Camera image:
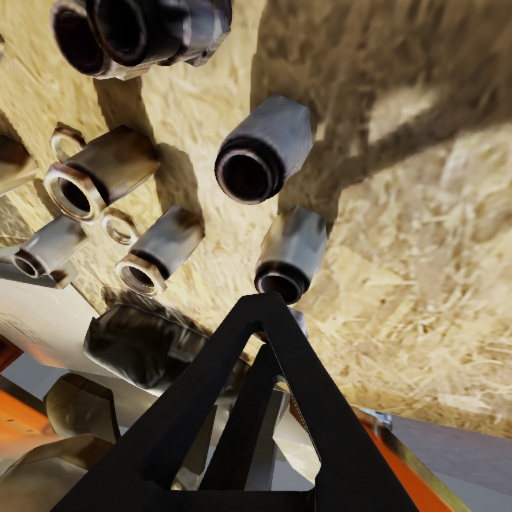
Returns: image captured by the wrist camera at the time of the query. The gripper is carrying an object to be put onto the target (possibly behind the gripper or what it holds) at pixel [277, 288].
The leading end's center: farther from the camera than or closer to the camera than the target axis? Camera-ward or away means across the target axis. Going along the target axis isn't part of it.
Farther
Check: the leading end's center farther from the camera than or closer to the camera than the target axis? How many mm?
Farther, 2.4 mm
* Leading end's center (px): (274, 320)
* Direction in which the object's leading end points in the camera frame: [0.33, -0.67, 0.66]
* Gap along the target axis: 14.1 mm
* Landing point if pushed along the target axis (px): (284, 294)
